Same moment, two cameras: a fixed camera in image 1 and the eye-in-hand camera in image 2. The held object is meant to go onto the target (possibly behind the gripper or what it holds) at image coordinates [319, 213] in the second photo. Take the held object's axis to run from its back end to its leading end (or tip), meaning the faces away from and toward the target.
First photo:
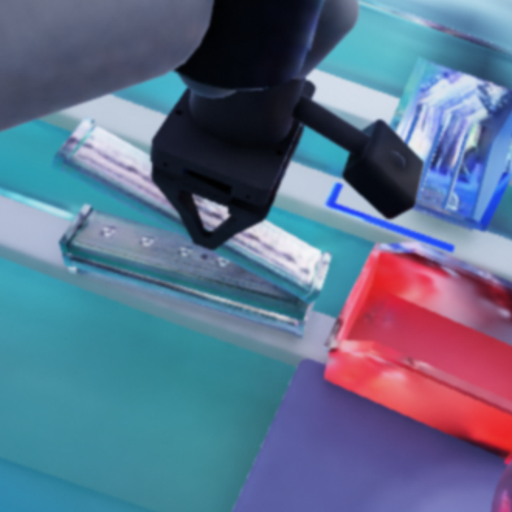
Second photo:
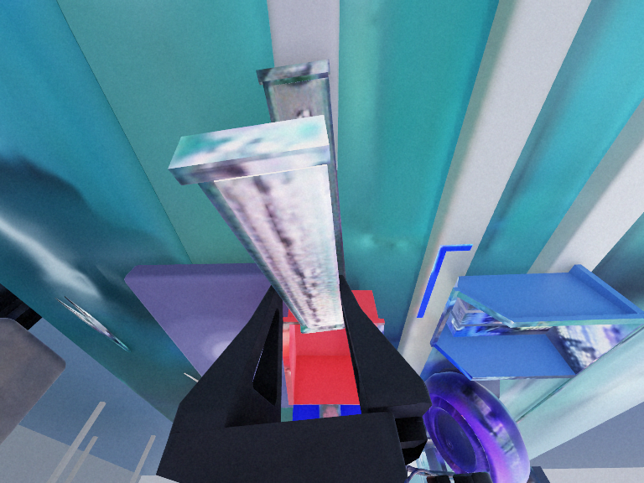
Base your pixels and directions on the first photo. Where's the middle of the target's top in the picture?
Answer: x=194, y=255
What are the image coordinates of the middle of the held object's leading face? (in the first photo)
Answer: x=199, y=219
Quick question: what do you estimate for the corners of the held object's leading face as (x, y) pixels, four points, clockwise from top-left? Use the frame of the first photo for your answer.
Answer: x=82, y=129, x=323, y=263, x=310, y=304, x=51, y=167
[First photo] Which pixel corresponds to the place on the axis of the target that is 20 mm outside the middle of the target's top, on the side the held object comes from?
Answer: x=194, y=239
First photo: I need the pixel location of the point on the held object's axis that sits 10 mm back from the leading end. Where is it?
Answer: x=204, y=211
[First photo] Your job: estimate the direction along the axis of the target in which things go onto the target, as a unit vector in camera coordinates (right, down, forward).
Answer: [-0.20, 0.60, 0.78]
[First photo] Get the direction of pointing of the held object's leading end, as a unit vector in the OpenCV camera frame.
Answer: [-0.53, 0.50, 0.69]
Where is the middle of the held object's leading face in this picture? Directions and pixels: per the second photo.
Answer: x=306, y=272
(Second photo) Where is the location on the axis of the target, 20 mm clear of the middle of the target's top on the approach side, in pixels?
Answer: x=319, y=227
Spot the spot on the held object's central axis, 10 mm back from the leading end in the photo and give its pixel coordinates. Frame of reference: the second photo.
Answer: x=306, y=288
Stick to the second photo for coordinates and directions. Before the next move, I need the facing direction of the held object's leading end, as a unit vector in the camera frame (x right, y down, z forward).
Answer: [-0.09, -0.83, 0.55]
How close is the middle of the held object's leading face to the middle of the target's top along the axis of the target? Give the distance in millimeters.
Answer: 56 mm
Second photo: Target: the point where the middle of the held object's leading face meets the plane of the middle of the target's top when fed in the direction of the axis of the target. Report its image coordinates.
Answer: x=309, y=223
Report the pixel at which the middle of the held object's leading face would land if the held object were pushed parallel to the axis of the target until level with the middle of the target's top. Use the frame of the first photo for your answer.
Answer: x=200, y=267
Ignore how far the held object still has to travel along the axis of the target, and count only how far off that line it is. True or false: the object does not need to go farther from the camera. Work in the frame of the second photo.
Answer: True
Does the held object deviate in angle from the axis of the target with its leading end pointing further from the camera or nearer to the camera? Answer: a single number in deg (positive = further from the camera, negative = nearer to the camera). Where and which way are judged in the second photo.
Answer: -20
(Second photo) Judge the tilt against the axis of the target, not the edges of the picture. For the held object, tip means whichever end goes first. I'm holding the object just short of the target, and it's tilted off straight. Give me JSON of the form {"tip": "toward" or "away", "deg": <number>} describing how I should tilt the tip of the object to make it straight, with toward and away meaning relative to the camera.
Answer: {"tip": "away", "deg": 20}
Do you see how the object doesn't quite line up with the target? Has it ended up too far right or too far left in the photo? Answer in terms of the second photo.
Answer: It's ended up too far left.
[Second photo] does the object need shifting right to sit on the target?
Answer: yes
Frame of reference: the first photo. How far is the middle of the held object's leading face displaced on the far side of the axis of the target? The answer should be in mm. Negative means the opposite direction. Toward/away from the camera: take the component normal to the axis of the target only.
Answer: -11
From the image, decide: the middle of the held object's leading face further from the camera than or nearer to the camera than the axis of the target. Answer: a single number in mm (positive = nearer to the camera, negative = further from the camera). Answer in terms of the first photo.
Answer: 11
